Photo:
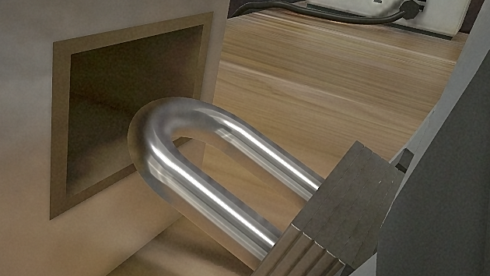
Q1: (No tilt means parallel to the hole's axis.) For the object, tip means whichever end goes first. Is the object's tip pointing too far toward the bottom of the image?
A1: No

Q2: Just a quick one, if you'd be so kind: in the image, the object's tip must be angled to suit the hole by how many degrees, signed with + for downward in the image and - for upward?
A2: +17°

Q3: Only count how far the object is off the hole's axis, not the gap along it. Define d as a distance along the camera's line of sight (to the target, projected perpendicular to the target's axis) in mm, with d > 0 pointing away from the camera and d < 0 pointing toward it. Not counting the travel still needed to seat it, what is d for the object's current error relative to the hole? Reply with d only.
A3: -1.3

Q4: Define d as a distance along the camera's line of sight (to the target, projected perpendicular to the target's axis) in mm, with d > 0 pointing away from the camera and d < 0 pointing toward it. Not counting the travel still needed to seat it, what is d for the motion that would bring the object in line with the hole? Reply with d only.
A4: 1.3

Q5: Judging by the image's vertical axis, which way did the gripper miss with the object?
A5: Down

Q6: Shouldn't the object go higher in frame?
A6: Yes

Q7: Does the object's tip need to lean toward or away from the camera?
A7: It needs to lean away from the camera.

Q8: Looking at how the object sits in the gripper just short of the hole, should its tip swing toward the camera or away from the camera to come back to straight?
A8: Its tip should swing 8° away from the camera.

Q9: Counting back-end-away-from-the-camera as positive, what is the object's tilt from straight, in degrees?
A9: 8 degrees
